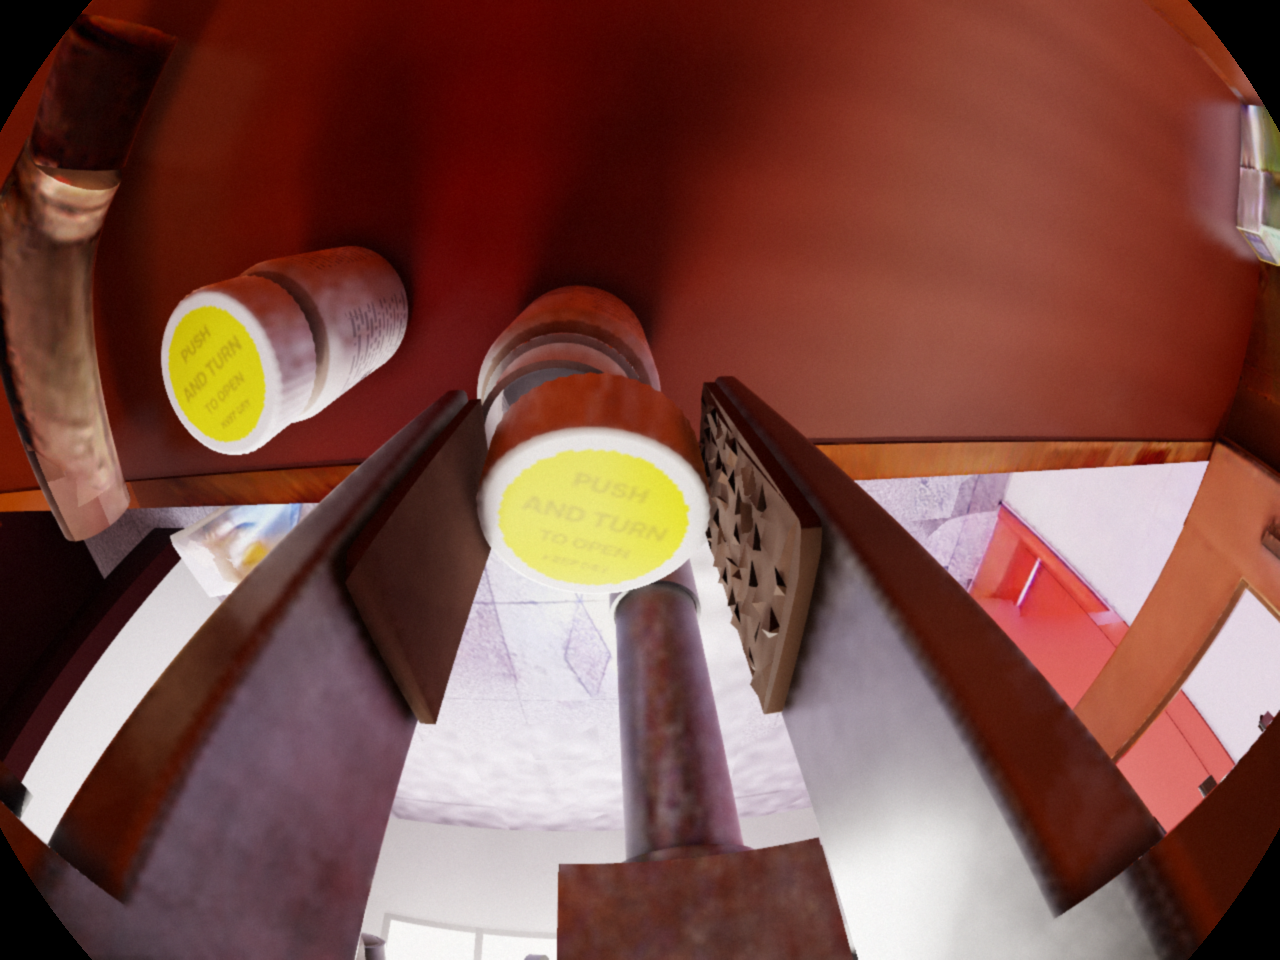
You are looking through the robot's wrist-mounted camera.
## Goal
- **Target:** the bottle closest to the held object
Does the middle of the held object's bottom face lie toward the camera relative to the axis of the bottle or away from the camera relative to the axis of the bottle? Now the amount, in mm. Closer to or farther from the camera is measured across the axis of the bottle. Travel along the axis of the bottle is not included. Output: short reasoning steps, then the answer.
Leading end at (594, 466), bottle at (558, 442)
Gap along the axis ≈ 3.8 mm
Pushed straight on, it lands at (594, 456)
Its miss has a component of 10.4 px away from the camera
Scale that way ≈ 4.94 px/mm
Offset = 10.4 / 4.94 = 2.1 mm
So: 2.1 mm away

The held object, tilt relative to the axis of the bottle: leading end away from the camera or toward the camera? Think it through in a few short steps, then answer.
Leading end at (594, 466)
10 mm back along its center line: (593, 504)
If it were straight, that would be at (593, 494)
The difference has a component of 10.5 px away from the camera
At about 5.33 px/mm, that's 10.5 / 5.33 = 2.0 mm
Its tail end leans asin(2.0 / 10) = 12° that way, so its leading end points toward the camera
So: toward

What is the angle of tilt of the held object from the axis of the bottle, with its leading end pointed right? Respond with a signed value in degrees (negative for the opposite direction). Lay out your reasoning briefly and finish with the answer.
Leading end at (594, 466)
10 mm back along its center line: (593, 504)
If it were straight, that would be at (593, 494)
The difference has a component of 1.8 px right
At about 6.19 px/mm, that's 1.8 / 6.19 = 0.3 mm
Its tail end leans asin(0.3 / 10) = 2° that way, so its leading end points left
So: -2
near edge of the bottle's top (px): (568, 359)
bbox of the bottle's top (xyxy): [477, 360, 644, 514]
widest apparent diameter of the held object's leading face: 209 px
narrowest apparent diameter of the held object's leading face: 165 px
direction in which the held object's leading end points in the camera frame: [-0.06, -0.64, 0.76]
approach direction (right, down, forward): [-0.06, -0.48, 0.88]
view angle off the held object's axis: 38 degrees
